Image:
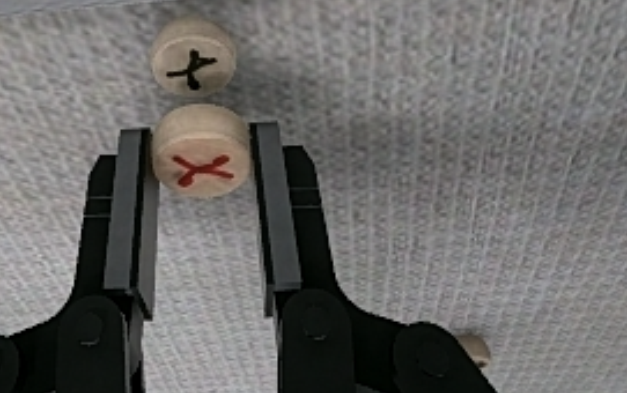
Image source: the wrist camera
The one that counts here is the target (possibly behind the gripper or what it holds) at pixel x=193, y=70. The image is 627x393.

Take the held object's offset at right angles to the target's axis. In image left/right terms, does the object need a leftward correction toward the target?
Yes
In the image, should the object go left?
Yes
